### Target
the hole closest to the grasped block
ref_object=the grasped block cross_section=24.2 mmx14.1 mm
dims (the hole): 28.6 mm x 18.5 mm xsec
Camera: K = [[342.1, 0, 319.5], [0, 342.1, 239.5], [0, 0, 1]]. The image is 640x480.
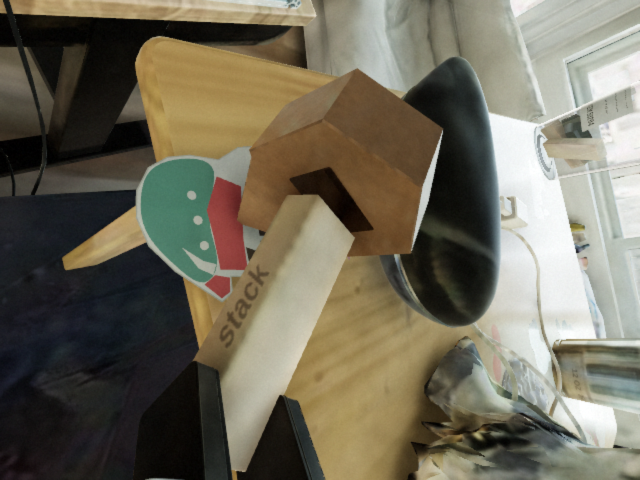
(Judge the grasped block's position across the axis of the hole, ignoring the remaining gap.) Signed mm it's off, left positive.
1 mm

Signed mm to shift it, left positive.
-1 mm

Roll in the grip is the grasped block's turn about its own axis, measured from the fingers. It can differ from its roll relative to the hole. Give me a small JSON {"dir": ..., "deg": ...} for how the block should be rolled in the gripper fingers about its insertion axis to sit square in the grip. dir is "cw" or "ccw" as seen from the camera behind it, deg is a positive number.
{"dir": "ccw", "deg": 9}

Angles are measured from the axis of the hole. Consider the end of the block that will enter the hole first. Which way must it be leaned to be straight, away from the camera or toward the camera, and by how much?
Away from the camera, 10°

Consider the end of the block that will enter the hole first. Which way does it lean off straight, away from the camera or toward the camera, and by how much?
Toward the camera, 10°

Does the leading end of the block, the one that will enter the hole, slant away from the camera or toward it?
toward

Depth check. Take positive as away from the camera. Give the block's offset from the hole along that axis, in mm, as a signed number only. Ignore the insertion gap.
+2

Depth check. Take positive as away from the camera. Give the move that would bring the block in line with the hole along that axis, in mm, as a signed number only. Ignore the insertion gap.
-2

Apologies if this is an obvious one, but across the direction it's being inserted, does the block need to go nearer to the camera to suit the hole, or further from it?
nearer

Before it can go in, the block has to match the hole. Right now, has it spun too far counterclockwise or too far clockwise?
clockwise

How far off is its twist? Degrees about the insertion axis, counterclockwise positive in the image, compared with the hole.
-6

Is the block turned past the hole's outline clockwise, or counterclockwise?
clockwise
